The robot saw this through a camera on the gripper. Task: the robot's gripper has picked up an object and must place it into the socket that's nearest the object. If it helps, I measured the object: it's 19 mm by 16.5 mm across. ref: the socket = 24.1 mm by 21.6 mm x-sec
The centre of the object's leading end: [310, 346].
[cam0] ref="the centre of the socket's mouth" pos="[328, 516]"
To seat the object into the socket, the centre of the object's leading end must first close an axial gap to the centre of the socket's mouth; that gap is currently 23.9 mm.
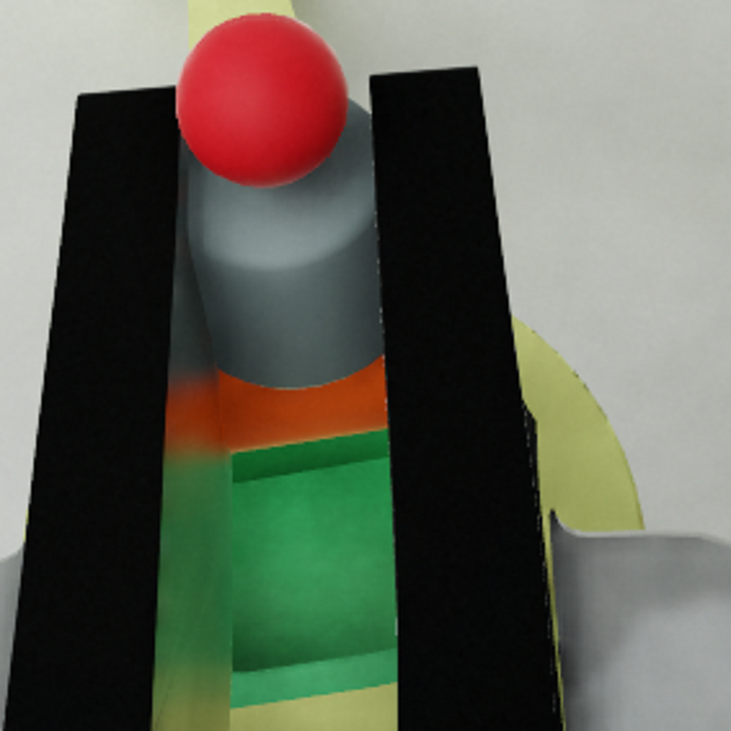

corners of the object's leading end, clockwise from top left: [176, 273], [420, 235], [462, 428], [187, 471]
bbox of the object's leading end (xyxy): [176, 235, 462, 471]
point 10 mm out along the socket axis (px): [322, 453]
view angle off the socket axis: 26°
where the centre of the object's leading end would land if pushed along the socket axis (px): [327, 512]
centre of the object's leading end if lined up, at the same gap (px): [312, 351]
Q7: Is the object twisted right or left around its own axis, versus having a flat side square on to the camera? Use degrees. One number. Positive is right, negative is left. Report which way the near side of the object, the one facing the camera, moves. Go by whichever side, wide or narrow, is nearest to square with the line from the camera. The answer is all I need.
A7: -3
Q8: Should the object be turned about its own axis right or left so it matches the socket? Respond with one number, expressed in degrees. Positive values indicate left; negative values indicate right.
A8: -2
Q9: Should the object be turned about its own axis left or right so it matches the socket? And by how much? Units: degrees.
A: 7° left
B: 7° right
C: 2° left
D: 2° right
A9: D
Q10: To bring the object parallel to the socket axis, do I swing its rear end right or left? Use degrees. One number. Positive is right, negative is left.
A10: 3
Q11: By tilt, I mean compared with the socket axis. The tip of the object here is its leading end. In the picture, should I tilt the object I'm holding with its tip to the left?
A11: Yes
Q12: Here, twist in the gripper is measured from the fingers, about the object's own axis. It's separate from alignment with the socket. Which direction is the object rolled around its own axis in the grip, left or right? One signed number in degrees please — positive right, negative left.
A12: 6
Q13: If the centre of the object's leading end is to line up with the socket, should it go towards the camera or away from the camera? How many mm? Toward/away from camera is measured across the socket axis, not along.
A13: 0 mm
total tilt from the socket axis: 3°
